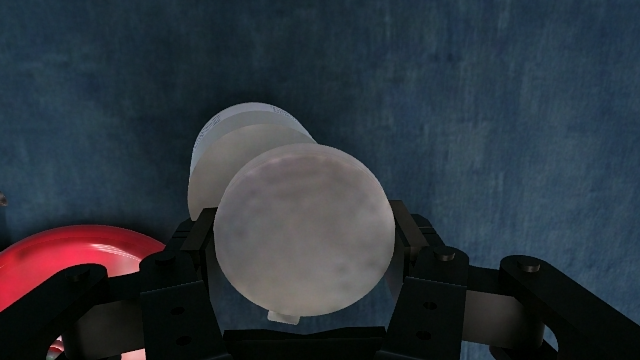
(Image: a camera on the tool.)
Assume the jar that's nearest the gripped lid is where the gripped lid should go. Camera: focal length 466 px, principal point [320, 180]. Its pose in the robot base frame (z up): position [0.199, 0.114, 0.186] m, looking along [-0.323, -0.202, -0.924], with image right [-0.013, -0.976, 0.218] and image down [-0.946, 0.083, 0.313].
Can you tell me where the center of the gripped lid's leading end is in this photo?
[304, 225]

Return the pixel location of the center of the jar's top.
[265, 197]

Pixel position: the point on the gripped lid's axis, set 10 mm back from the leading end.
[305, 240]

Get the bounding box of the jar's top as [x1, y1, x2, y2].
[187, 123, 338, 264]

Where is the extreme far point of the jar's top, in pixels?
[290, 259]

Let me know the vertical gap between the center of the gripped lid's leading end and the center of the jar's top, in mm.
13

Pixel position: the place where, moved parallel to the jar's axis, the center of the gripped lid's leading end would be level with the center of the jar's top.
[297, 209]

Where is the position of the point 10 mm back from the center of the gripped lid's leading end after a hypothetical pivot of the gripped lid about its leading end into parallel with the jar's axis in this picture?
[311, 239]

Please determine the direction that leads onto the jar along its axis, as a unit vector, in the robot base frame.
[0.00, 0.00, -1.00]

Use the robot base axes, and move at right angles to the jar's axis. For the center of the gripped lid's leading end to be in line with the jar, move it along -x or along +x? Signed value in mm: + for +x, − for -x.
5

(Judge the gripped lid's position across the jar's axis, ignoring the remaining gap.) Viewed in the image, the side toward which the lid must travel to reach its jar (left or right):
Left

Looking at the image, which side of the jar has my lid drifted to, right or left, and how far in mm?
Right, 8 mm

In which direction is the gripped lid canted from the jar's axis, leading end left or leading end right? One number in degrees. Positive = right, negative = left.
10.7

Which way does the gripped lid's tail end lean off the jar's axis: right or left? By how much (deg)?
10.7° left

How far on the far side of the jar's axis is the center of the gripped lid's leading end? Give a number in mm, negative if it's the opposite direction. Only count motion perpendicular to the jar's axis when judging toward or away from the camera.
8

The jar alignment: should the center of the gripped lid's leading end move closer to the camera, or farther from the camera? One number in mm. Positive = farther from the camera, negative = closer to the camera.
-8

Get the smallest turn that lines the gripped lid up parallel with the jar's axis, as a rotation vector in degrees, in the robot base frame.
[11, 1, 0]
